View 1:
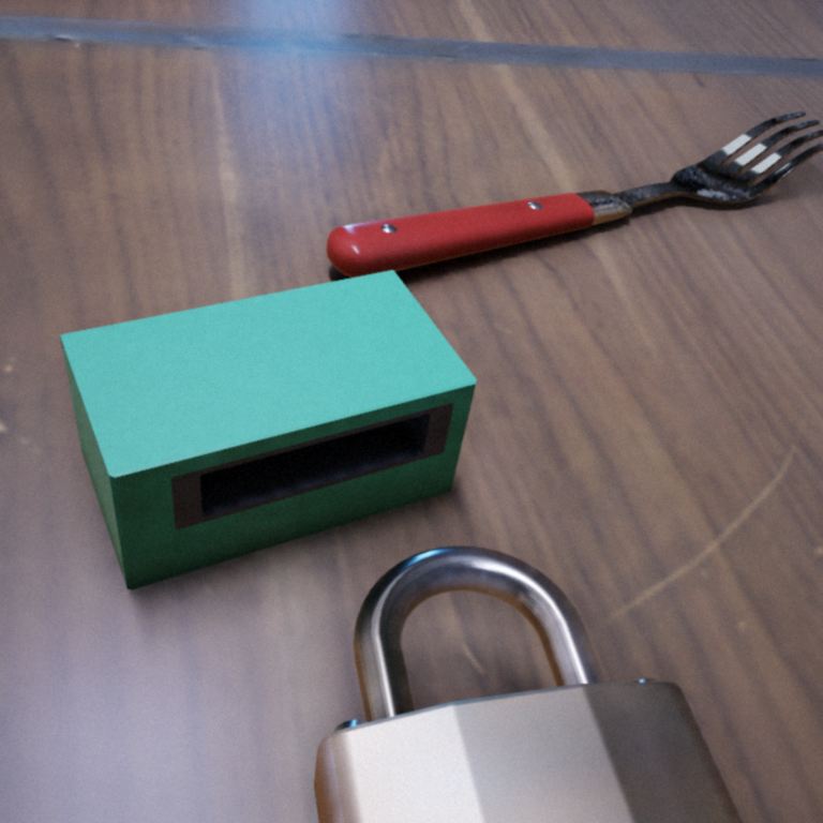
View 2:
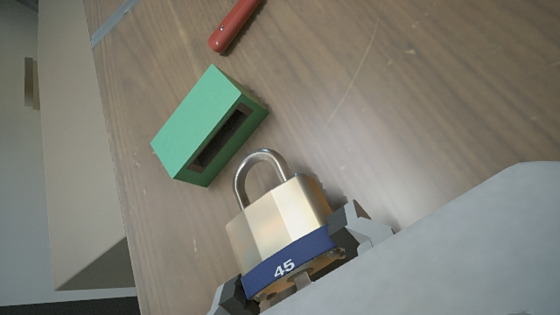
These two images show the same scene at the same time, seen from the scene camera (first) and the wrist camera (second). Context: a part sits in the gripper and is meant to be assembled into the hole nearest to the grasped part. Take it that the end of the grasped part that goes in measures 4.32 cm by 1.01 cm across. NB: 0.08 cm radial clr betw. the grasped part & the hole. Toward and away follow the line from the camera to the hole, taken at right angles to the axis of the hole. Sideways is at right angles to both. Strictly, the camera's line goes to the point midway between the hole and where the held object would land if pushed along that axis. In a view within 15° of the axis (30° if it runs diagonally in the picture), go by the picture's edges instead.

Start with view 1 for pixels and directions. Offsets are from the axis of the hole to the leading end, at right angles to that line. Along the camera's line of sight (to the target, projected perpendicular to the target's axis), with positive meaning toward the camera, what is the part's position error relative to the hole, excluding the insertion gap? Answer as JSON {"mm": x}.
{"mm": 1.7}
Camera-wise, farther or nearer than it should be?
Nearer
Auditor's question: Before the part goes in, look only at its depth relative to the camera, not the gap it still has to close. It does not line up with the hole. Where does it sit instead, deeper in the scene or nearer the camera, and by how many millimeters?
Nearer the camera, 1.7 mm
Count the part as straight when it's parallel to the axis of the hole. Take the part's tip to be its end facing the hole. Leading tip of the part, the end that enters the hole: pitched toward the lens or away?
Away
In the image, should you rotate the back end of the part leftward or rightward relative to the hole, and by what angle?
Rightward, 13°
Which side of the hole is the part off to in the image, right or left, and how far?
Right, 11.1 mm
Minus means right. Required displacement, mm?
11.1 mm
